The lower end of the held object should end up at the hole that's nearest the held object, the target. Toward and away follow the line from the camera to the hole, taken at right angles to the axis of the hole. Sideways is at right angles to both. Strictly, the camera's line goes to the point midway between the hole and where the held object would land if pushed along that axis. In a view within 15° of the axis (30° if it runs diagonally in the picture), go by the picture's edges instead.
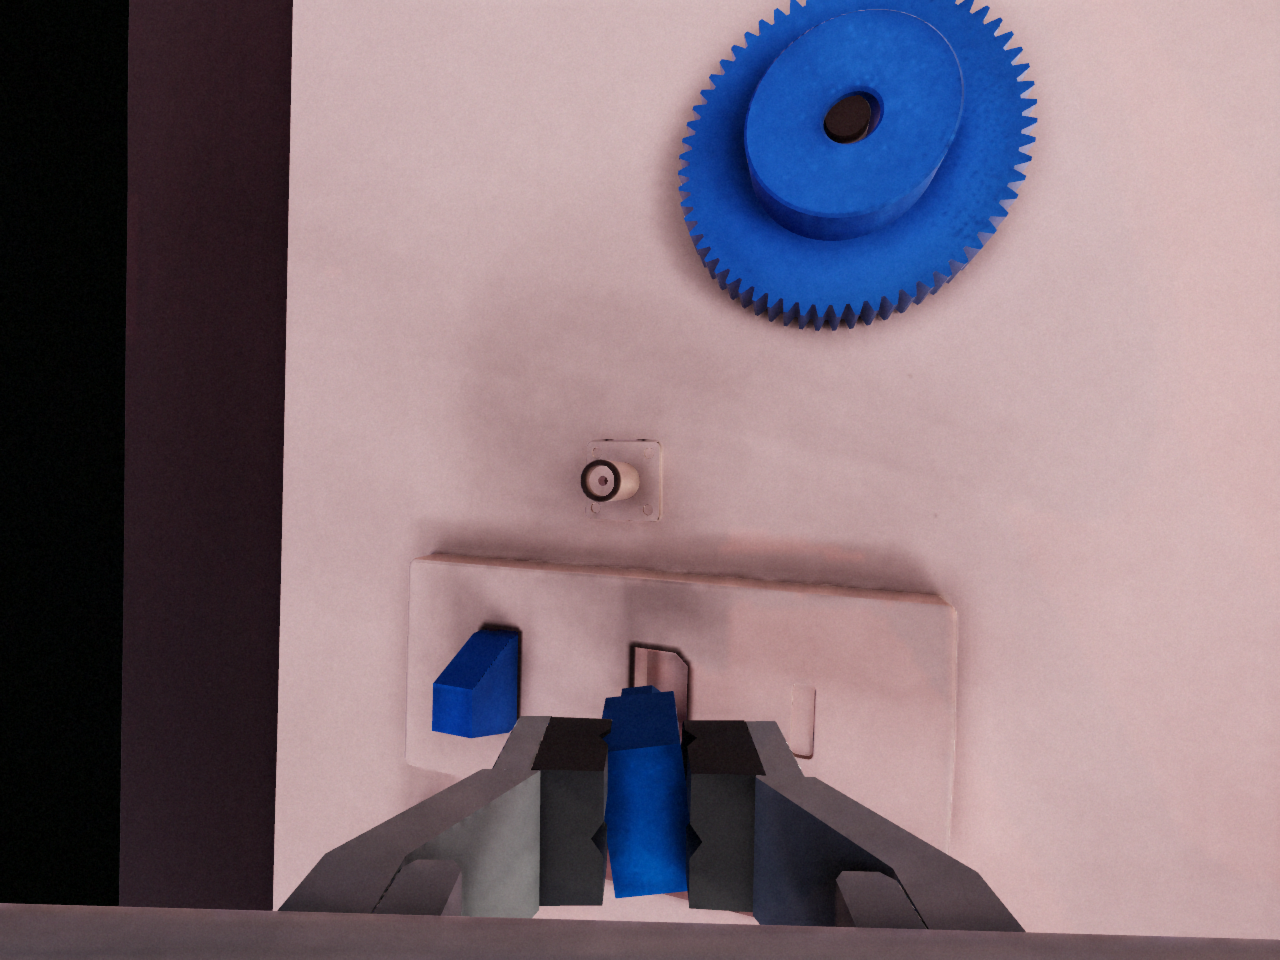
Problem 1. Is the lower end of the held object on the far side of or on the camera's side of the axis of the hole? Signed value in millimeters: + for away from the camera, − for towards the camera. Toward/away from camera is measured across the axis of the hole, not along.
+2
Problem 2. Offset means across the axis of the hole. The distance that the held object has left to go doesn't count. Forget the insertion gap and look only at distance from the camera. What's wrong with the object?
Too far from the camera.
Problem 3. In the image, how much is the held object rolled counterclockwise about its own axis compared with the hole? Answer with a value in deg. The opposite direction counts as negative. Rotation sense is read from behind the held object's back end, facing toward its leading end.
+9
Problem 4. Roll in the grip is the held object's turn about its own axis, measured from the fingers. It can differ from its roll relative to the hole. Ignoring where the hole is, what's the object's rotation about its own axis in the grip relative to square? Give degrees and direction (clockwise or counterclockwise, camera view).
8° counterclockwise
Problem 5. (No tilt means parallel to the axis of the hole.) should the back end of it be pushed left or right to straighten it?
left
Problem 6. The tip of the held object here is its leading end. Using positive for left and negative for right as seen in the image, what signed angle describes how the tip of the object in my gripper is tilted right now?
14°
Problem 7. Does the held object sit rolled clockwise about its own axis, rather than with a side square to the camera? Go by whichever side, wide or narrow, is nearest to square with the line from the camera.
No
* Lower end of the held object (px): (648, 729)
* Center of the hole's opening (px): (659, 698)
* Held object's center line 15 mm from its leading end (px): (647, 777)
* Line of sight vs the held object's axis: 28°
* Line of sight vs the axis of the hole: 27°
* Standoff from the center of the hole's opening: 10 mm
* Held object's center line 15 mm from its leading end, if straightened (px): (624, 772)
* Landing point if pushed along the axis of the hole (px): (660, 707)
